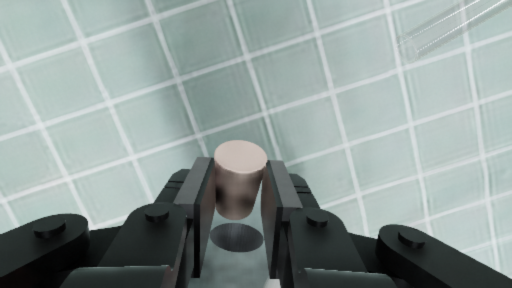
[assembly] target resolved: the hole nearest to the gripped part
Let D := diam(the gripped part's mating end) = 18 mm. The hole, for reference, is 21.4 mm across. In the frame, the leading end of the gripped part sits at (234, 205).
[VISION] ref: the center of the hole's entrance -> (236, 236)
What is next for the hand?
Swing the gripped part's rear end 24 deg to the far side, pivoting on its leading end. Move the gripped part 2.7 mm right and 6.9 mm to the near side. Then push it straight in.
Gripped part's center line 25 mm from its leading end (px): (240, 159)
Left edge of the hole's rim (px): (210, 233)
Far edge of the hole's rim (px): (238, 223)
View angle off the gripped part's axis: 42 deg
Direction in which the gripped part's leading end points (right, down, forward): [-0.14, 0.81, 0.58]
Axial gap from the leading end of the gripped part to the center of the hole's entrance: 9.8 mm
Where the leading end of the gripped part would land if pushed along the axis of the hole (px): (231, 226)
